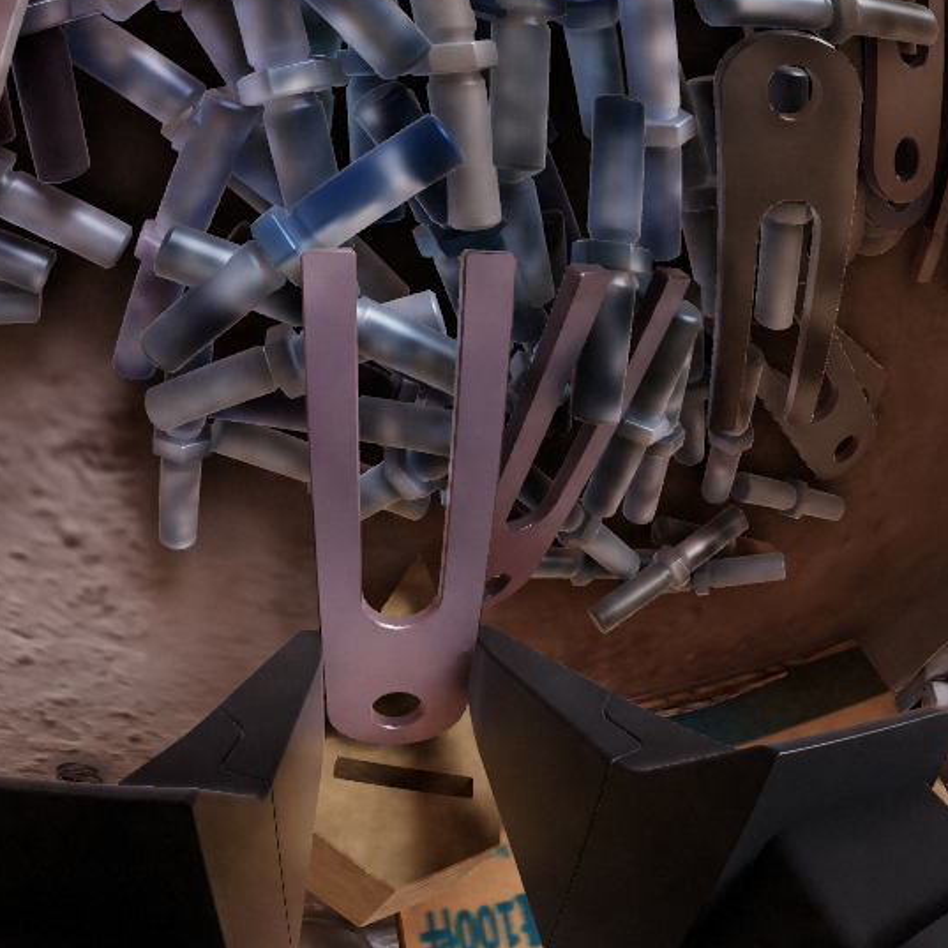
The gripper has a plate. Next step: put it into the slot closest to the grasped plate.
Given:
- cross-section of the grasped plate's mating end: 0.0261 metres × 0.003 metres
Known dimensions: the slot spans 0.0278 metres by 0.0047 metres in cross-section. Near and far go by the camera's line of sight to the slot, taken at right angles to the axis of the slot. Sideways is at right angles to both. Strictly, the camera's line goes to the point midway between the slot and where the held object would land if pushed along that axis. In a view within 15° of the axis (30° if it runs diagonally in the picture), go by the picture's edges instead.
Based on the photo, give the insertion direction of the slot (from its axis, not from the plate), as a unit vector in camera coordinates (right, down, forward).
[-0.17, 0.68, 0.72]
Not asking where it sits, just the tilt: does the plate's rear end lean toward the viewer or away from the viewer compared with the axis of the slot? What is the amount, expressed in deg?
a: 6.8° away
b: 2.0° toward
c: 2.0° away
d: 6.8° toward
a
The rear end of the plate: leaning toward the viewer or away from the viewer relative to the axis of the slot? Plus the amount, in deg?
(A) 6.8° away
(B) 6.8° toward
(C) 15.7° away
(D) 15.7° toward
A
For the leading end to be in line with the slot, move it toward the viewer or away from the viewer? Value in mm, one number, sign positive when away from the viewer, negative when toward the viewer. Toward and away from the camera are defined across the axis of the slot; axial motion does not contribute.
-5
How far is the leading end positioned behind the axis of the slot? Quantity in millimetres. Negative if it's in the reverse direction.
5
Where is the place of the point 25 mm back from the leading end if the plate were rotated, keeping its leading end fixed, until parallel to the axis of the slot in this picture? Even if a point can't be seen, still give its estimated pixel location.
(428, 669)
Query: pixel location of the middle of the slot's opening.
(404, 778)
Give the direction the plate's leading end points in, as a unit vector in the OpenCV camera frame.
[0.01, 0.83, 0.56]
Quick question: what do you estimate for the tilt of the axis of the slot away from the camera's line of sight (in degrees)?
27.5°
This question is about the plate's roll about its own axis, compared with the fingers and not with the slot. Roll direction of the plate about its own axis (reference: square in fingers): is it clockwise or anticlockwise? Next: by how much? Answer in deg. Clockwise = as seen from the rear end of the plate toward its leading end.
clockwise, 1.3°
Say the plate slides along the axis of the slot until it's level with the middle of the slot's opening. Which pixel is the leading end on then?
(390, 747)
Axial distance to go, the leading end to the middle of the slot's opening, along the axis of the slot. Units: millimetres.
4 mm
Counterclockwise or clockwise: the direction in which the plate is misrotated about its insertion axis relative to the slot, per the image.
counterclockwise
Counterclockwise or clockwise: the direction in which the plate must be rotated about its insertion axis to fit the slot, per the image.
clockwise
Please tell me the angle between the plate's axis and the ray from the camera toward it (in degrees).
39.9°
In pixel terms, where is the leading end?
(394, 739)
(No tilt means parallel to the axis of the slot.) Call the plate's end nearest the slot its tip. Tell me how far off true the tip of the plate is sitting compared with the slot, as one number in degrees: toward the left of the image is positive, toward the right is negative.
-14.7°
